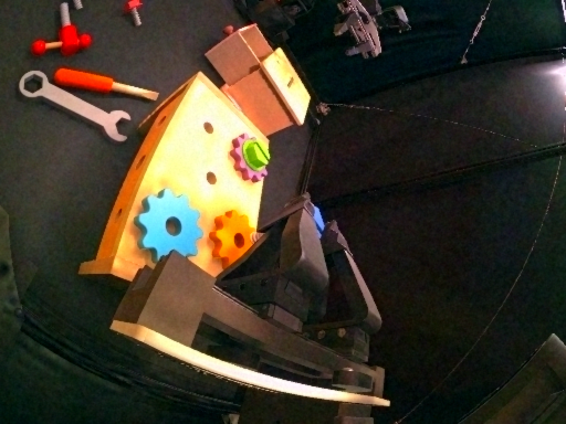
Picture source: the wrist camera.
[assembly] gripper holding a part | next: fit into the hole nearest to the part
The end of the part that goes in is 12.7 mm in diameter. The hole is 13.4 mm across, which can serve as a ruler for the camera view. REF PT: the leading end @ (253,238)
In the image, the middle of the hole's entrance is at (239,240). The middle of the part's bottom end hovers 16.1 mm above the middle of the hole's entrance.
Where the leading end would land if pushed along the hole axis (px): (239,240)
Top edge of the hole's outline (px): (237,232)
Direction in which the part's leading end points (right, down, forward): [-0.74, 0.27, 0.61]
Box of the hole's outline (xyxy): [234, 232, 244, 248]
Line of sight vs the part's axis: 44°
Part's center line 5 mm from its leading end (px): (258,236)
